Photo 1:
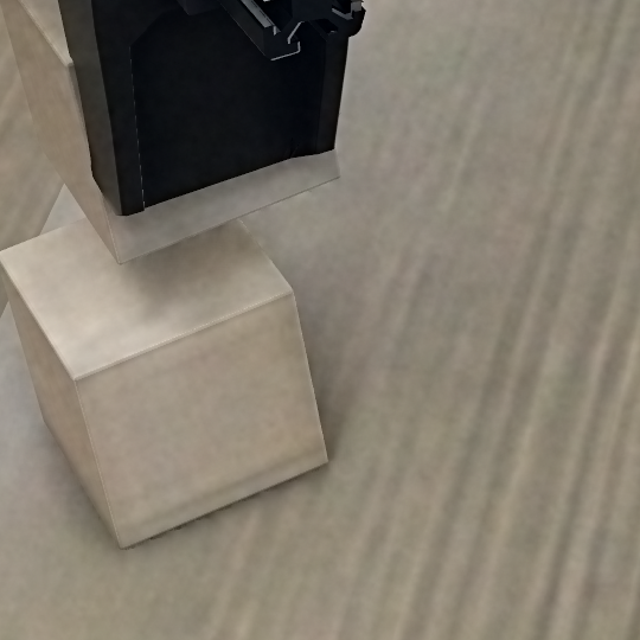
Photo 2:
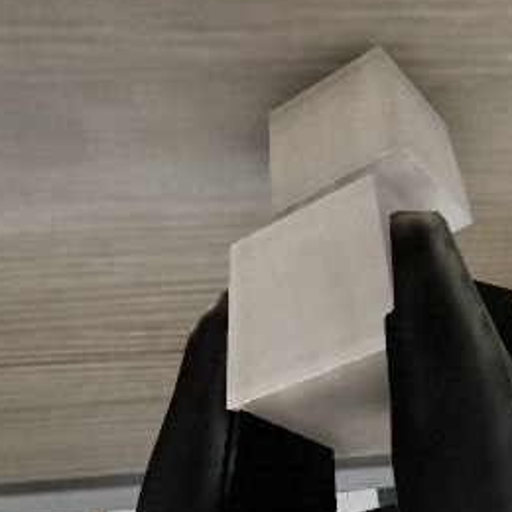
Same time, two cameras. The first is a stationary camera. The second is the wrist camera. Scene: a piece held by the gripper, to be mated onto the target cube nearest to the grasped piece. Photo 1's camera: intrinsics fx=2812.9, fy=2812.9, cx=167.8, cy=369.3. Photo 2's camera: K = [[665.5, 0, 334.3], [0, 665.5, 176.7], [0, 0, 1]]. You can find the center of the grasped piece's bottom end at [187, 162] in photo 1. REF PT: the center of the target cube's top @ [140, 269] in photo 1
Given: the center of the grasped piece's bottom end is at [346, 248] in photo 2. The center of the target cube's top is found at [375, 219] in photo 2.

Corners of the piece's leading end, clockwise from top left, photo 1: [39, 147], [251, 64], [343, 178], [119, 267]
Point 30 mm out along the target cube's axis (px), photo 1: [89, 67]
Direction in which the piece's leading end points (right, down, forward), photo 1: [0.19, 0.75, 0.63]
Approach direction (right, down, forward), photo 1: [0.19, 0.75, 0.64]
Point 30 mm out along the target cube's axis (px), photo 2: [399, 364]
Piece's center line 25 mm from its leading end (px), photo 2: [362, 386]
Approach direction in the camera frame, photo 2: [-0.09, -0.74, 0.67]
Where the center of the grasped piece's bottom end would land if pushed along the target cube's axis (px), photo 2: [340, 200]
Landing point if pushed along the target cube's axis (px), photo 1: [204, 234]
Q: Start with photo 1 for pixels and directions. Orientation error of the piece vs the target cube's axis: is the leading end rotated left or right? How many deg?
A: 0 degrees
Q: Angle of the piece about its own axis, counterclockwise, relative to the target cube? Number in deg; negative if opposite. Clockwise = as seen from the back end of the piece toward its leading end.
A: -1
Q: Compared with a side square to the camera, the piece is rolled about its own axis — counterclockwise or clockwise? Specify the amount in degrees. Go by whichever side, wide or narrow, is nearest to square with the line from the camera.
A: Counterclockwise, 14 degrees
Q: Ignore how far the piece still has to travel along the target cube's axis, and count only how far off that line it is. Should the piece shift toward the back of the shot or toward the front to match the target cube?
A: Toward the front
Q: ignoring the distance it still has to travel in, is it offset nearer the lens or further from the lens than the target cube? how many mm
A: further from the lens, 3.9 mm
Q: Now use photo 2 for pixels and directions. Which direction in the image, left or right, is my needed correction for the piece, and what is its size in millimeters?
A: Right, 6.0 mm
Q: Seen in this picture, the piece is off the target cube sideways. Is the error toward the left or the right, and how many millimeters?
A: Toward the left, 6.0 mm
